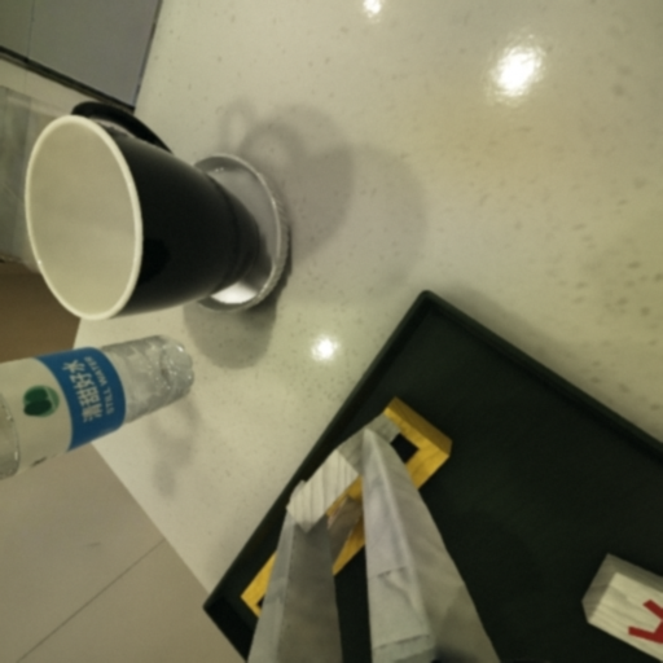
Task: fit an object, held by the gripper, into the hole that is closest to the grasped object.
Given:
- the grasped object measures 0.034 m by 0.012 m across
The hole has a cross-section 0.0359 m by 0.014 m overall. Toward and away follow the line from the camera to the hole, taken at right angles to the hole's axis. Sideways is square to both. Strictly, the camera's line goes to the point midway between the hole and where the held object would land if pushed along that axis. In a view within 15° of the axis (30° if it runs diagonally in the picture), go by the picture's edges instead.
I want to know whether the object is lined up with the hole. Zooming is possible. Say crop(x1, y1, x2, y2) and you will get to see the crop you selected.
crop(250, 340, 500, 590)
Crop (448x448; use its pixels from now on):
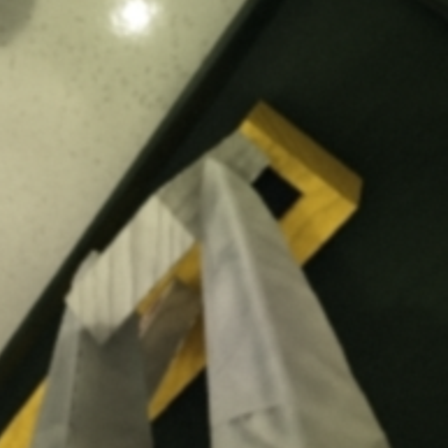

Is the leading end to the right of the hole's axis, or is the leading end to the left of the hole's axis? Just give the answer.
Left

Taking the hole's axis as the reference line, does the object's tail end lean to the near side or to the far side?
Near side

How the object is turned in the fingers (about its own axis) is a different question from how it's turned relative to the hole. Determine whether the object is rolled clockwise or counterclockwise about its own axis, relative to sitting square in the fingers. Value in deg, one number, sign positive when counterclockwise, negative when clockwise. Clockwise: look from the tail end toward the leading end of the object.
12

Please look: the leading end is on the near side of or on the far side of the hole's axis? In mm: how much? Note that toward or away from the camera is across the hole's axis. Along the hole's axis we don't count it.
Near side, 16.0 mm
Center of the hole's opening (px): [253, 216]
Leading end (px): [219, 184]
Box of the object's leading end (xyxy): [170, 128, 272, 239]
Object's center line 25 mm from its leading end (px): [185, 216]
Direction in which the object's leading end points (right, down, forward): [0.45, 0.00, 0.89]
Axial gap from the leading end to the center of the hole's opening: 18.8 mm
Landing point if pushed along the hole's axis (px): [238, 155]
